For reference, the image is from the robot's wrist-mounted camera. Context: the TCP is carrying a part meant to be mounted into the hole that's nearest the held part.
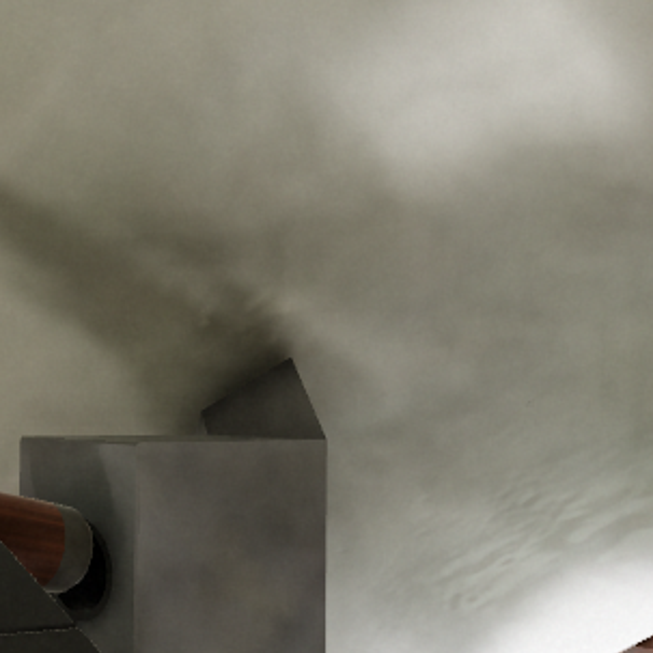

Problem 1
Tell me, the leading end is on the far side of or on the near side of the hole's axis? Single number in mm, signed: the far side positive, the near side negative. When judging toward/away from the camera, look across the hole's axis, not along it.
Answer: -4.5
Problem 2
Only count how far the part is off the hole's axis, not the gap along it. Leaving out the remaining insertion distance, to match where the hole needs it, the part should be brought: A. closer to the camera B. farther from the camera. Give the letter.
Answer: B
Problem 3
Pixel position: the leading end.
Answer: (72, 551)
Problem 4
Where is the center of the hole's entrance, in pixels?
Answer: (76, 568)
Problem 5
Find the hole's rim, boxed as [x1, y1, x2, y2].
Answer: [49, 524, 106, 612]
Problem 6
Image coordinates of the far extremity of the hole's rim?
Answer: (49, 571)
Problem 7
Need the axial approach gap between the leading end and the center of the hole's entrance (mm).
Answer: 4.2
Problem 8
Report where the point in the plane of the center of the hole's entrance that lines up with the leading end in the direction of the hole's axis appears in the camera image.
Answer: (94, 548)
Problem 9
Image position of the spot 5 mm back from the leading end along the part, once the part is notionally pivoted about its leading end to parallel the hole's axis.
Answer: (45, 555)
